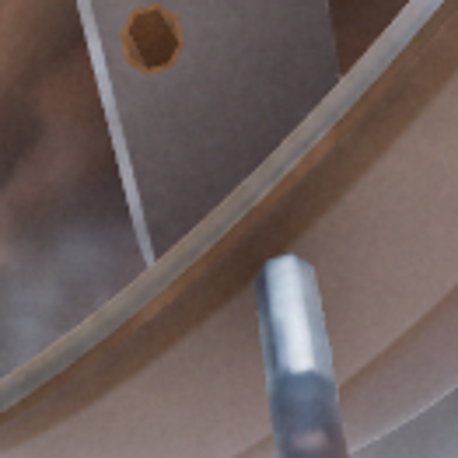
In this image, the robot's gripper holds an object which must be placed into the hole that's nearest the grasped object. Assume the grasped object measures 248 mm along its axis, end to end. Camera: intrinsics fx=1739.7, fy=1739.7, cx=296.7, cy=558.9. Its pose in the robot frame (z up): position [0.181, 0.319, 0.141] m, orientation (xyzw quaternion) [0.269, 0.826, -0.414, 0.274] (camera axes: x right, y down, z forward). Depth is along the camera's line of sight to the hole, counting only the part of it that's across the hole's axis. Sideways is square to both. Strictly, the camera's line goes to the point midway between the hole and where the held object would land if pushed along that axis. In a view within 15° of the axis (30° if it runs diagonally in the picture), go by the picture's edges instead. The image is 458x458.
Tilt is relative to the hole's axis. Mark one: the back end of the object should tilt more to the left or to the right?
right
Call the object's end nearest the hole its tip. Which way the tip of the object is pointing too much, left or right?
It points too much to the right.
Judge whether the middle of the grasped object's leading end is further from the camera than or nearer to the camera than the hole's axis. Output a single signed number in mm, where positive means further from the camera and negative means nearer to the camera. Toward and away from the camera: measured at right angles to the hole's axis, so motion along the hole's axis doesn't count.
+4
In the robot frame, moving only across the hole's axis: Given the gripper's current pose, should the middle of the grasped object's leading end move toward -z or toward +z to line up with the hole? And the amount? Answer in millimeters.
3 mm +z
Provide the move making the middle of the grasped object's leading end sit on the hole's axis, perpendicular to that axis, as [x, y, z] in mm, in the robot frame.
[-1.5, 0.0, 3.4]
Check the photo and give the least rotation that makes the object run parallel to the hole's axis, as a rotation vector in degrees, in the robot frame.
[-5, 0, 7]
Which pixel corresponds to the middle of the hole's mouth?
(152, 39)
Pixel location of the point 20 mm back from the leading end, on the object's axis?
(298, 363)
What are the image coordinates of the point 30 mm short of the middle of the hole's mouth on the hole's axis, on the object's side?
(182, 93)
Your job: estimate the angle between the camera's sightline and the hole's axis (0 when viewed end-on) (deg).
17
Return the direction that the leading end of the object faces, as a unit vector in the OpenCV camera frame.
[-0.07, -0.55, 0.83]
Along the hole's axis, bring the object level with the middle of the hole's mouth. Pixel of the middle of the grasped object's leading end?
(160, 60)
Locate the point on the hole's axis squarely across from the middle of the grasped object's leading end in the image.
(275, 258)
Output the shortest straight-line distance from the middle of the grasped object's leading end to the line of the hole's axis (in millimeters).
4
